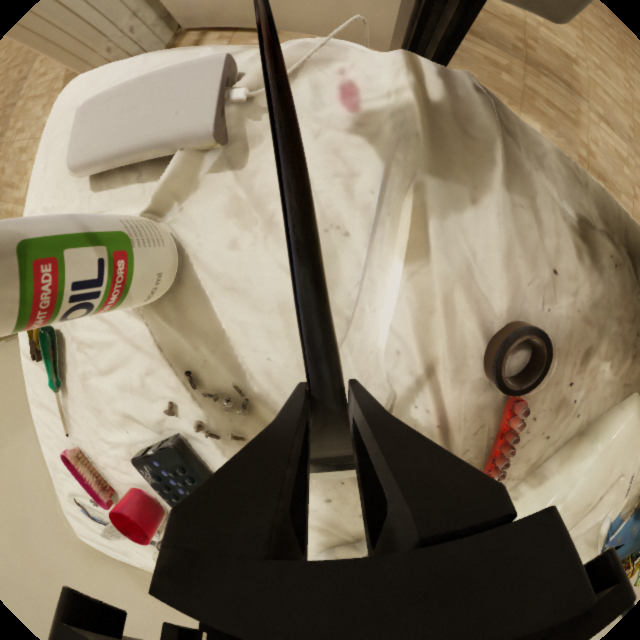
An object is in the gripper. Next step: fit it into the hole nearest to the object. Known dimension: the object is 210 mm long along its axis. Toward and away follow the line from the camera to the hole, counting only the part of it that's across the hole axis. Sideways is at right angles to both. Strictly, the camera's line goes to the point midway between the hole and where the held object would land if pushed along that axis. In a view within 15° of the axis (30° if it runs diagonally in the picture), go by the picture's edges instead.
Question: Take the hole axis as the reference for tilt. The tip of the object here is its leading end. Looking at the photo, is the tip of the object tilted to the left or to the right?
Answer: To the left.
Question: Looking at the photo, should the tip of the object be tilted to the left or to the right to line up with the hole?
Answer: To the right.
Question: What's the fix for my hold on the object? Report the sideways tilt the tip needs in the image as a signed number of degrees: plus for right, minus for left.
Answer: 4°
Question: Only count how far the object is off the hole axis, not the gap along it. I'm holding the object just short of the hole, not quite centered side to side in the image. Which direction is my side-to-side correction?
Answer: Rightward.
